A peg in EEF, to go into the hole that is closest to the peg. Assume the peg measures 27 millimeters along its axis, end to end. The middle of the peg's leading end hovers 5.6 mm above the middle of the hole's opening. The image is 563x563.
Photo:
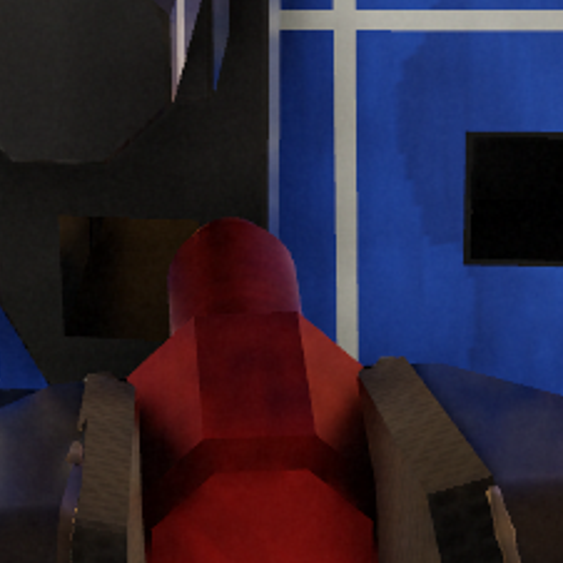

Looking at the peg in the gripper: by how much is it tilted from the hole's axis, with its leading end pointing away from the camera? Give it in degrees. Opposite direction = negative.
3
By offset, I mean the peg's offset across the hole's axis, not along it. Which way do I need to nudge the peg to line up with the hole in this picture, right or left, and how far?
Left, 4.7 mm
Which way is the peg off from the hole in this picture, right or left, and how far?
Right, 4.7 mm
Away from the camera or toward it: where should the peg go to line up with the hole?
Away from it
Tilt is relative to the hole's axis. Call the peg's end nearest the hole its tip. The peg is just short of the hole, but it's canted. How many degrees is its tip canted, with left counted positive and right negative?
+8°
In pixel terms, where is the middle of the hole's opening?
[130, 279]
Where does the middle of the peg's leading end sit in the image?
[228, 251]
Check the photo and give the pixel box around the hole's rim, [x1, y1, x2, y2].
[57, 214, 201, 343]
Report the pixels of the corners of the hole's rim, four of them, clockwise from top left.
[57, 214], [199, 220], [201, 343], [63, 336]
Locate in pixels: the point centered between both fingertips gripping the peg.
[247, 416]
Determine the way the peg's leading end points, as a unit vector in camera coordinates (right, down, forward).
[-0.01, -0.50, 0.87]
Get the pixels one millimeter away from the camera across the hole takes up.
15.8
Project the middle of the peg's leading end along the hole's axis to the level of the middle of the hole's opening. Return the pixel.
[239, 200]
